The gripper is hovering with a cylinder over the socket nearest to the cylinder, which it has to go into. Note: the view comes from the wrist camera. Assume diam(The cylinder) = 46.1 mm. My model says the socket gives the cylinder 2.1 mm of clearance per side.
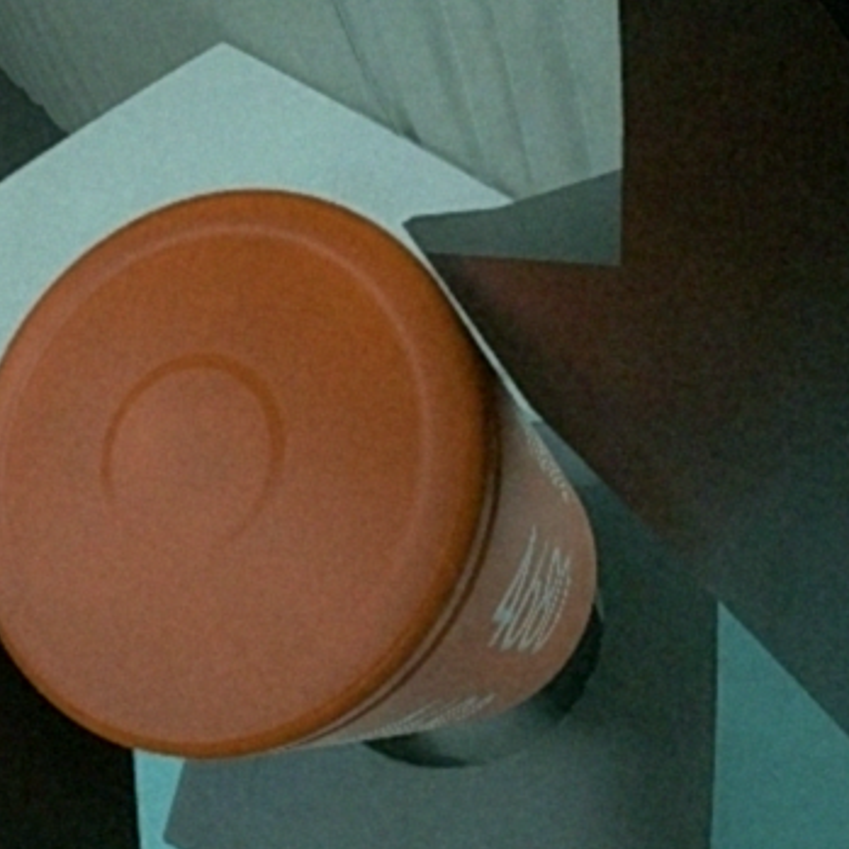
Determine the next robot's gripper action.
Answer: Tilt the cylinder's top 11° right and 20° away from the camera, pivoting on its bottom. Shift the cylinder 2.0 mm left and 3.0 mm away from the camera. Then slide it straight in.
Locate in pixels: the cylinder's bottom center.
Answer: (444, 572)
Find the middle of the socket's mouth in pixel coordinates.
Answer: (456, 628)
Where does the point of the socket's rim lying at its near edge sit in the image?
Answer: (511, 754)
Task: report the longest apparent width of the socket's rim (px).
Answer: 292 px
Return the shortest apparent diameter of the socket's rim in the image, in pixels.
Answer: 253 px
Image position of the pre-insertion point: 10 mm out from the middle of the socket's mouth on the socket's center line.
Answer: (444, 602)
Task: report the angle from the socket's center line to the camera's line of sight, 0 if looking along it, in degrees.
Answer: 28°
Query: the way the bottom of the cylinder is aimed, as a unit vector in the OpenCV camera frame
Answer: [0.32, 0.32, 0.89]
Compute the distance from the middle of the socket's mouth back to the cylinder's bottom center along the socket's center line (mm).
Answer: 23.6 mm
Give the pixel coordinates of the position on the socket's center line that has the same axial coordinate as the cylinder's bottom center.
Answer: (426, 562)
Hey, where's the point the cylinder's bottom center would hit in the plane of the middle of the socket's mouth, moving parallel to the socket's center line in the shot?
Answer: (473, 638)
